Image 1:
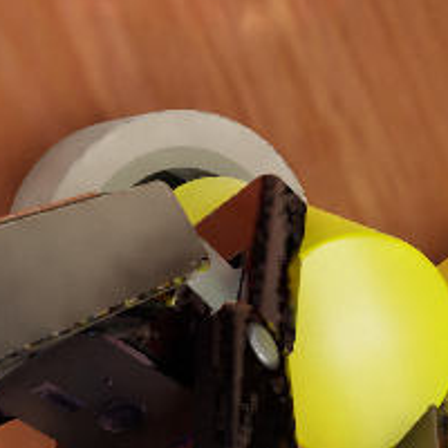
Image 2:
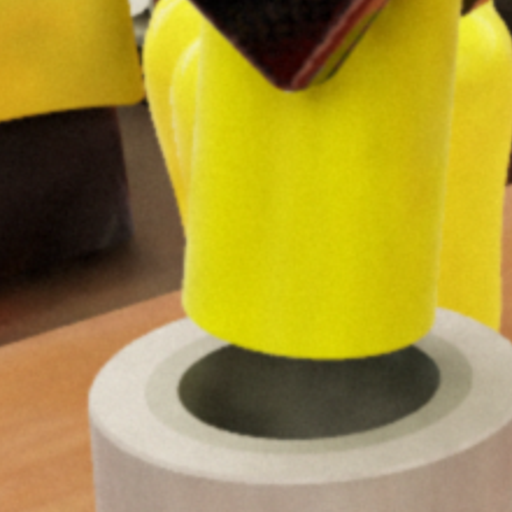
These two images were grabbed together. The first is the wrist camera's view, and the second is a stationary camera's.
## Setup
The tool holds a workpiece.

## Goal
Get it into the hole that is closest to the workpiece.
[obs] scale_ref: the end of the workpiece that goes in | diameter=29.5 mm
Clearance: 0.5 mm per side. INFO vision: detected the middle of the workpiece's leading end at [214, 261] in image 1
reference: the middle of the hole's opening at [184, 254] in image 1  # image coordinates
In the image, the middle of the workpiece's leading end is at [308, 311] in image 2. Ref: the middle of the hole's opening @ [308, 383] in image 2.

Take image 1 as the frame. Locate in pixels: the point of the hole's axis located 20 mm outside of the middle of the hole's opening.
[220, 260]
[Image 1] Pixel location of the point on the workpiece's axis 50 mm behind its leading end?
[333, 329]
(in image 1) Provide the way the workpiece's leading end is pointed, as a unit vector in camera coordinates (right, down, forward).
[-0.30, 0.02, 0.95]
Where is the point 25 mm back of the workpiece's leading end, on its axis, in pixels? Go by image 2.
[323, 109]
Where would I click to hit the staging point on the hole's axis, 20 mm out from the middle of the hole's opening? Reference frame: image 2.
[299, 224]
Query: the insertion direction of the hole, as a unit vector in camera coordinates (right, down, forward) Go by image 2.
[0.06, 0.93, 0.38]
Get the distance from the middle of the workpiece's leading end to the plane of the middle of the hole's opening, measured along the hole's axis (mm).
7.6 mm
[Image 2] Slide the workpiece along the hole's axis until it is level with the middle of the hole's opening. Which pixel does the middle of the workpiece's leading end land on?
[312, 371]
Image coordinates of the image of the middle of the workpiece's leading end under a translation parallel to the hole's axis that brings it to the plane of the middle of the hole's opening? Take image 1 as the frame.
[200, 259]
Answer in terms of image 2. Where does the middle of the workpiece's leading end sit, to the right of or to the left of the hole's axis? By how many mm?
Right, 0.4 mm
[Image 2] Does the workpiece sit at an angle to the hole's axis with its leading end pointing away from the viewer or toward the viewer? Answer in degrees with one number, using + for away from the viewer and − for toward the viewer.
-2
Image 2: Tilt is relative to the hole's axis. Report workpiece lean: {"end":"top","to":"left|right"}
{"end":"top","to":"right"}
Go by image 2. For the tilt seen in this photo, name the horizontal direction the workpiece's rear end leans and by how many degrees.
Right, 7°
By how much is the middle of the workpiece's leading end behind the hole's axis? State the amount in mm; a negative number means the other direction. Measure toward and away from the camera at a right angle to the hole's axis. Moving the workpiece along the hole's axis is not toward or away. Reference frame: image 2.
3.2
